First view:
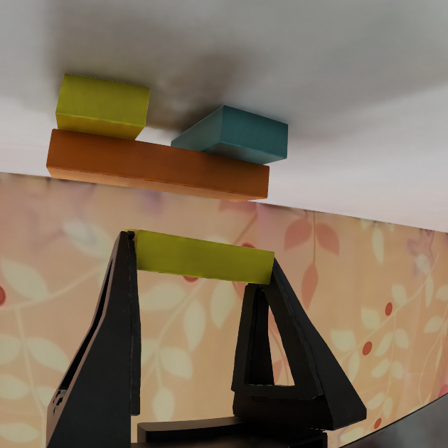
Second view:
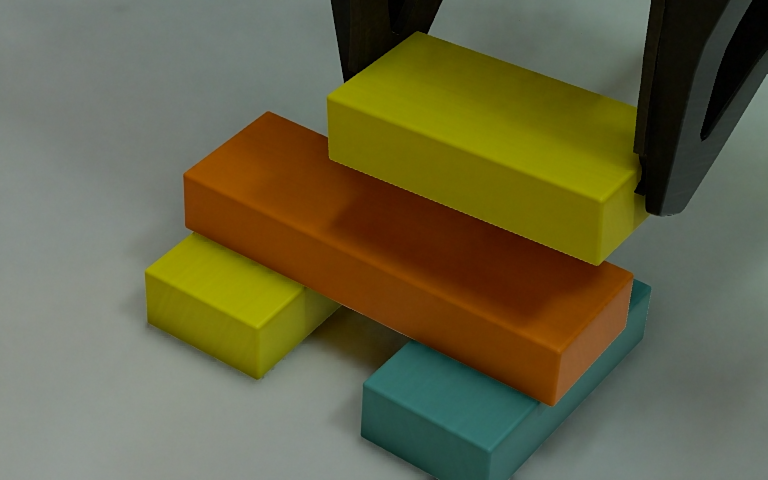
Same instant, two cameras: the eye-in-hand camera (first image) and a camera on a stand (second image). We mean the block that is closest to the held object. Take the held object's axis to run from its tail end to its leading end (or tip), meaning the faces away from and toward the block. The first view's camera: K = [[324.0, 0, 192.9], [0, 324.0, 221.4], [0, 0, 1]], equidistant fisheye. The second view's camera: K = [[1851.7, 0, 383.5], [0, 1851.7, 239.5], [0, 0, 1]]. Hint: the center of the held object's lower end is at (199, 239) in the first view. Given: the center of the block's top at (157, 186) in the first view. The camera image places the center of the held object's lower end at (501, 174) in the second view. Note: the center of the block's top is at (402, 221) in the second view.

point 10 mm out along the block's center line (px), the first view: (154, 211)
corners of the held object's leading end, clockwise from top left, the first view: (124, 227), (139, 229), (275, 251), (240, 246)
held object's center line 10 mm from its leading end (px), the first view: (195, 263)
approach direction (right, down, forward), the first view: [0.10, -0.99, 0.03]
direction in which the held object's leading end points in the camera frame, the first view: [0.16, -0.99, 0.06]
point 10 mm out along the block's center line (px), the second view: (405, 181)
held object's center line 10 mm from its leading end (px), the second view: (502, 128)
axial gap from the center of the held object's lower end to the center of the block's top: 20 mm
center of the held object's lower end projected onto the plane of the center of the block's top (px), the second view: (493, 256)
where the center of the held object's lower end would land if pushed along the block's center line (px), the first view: (203, 192)

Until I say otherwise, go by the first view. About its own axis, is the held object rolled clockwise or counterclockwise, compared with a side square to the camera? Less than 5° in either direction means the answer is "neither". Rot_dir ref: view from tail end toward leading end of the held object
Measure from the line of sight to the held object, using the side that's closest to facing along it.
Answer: clockwise

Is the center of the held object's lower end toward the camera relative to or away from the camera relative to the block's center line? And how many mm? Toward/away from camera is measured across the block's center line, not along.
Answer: away, 5 mm

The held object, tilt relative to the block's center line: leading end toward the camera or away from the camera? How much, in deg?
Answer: away, 1.4°

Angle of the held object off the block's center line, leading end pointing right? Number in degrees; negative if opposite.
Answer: +3.8

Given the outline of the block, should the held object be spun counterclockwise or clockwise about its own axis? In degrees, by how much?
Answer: counterclockwise, 1.3°

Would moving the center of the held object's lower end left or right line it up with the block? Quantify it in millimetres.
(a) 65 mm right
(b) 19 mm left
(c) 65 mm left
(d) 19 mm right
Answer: b

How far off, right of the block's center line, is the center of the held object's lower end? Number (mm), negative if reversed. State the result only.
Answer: +19
